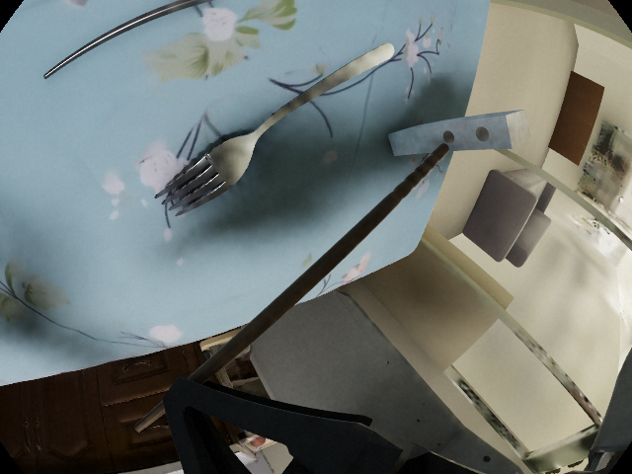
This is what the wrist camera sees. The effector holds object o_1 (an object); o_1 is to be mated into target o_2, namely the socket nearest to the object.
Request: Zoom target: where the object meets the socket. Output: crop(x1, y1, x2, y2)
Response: crop(390, 100, 490, 200)
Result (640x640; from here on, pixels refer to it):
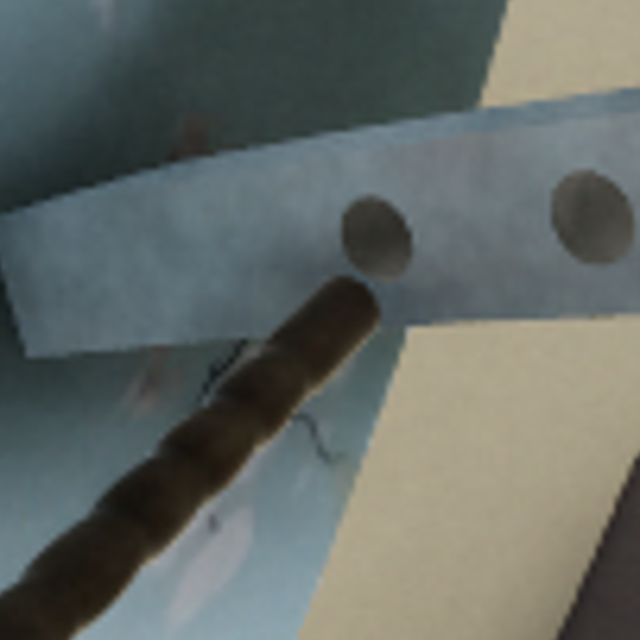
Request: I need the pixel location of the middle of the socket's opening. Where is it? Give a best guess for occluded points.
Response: (376, 239)
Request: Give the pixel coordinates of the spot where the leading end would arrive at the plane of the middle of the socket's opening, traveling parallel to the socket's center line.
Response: (369, 296)
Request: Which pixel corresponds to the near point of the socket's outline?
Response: (408, 226)
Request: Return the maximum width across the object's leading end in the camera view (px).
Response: 72 px
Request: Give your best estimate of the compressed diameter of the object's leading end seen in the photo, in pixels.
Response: 55 px
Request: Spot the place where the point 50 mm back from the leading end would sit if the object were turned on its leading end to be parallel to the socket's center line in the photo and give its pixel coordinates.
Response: (36, 434)
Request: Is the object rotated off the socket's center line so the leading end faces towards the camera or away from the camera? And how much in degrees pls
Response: away, 5°
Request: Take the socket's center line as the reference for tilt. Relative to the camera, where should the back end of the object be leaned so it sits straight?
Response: Away from the camera
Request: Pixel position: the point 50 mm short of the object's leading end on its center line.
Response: (122, 532)
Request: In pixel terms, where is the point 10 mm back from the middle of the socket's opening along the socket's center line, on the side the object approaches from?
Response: (324, 258)
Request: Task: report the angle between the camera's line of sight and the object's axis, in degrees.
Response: 36°
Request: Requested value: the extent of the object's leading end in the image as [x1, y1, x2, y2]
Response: [319, 271, 384, 336]
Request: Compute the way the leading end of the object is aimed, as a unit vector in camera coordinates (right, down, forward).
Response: [0.71, -0.62, 0.34]
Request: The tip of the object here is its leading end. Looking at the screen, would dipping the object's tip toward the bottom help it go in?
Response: Yes
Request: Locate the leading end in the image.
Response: (351, 304)
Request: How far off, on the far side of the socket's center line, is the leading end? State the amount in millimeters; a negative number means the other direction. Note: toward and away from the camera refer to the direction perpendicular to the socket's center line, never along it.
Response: 4.1
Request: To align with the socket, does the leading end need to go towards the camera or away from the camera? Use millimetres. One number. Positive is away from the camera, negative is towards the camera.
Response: -4.1
